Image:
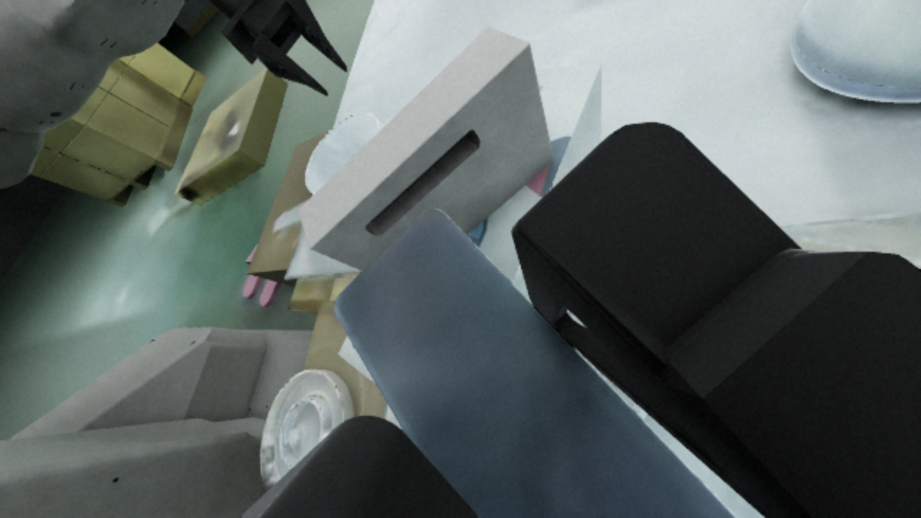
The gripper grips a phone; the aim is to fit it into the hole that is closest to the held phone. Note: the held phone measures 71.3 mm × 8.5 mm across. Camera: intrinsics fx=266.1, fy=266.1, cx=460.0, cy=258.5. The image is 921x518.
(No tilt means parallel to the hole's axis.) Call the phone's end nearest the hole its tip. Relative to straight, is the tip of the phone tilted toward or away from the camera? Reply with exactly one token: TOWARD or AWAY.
TOWARD

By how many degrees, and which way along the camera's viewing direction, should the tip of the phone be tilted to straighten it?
10.6° away from the camera

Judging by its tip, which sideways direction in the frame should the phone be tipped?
Right

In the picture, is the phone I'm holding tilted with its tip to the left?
Yes

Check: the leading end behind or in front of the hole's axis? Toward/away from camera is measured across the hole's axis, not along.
behind

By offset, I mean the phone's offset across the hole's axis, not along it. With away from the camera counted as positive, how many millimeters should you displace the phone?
-6.9 mm

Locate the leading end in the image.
(383, 254)

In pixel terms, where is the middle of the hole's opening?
(422, 186)

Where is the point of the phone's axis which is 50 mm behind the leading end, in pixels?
(445, 336)

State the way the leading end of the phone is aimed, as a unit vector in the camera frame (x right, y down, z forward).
[-0.62, -0.69, 0.36]

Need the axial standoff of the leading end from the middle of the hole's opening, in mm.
20.5 mm

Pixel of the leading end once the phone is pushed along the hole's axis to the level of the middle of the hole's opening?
(370, 228)

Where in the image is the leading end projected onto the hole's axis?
(440, 209)

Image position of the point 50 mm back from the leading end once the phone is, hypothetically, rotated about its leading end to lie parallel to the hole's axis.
(426, 342)

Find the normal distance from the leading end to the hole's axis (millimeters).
35.2 mm

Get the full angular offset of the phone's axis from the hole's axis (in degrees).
12.9°
